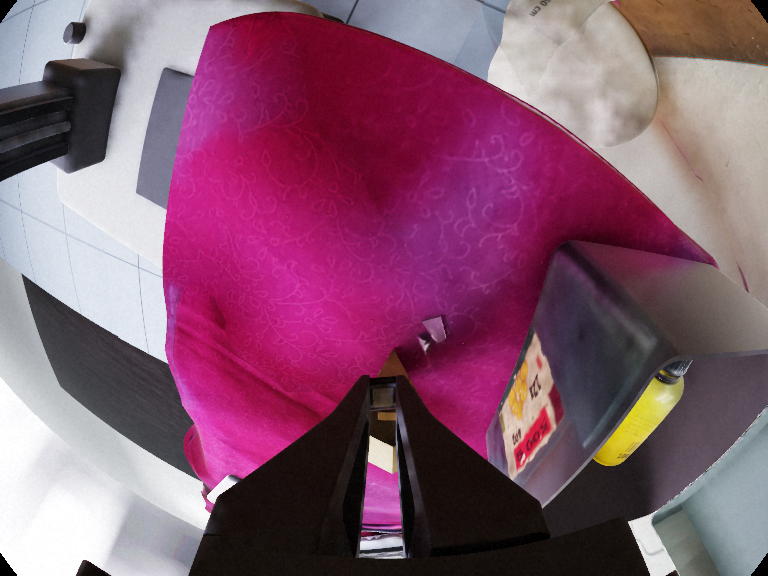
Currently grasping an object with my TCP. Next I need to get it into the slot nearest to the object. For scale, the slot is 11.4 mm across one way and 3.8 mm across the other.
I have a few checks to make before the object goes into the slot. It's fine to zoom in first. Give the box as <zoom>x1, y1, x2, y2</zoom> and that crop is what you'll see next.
<zoom>340, 350, 440, 450</zoom>
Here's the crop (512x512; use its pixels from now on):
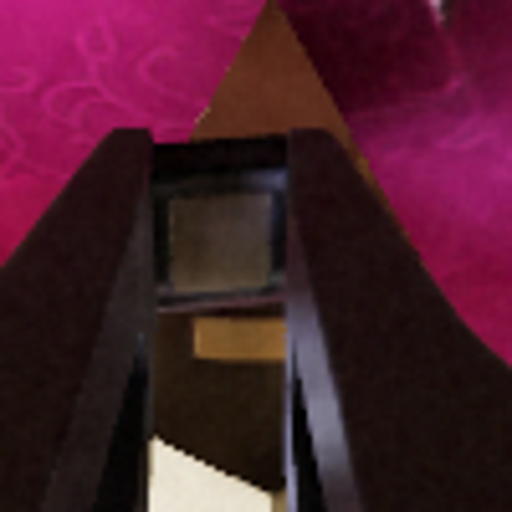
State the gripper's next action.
Twist the object 7° clockwise, as seen from its tail end. Shift the object 3.9 mm to the right and 2.0 mm toward the viewer. Then slide it straight in.
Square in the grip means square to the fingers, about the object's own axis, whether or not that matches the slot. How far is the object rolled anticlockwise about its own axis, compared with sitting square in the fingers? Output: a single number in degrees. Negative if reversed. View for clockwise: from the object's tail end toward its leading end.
7
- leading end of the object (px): (219, 295)
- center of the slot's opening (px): (271, 339)
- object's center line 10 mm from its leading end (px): (218, 208)
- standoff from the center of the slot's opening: 3.0 mm
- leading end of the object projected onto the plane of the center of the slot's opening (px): (219, 318)
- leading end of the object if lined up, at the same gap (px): (271, 316)
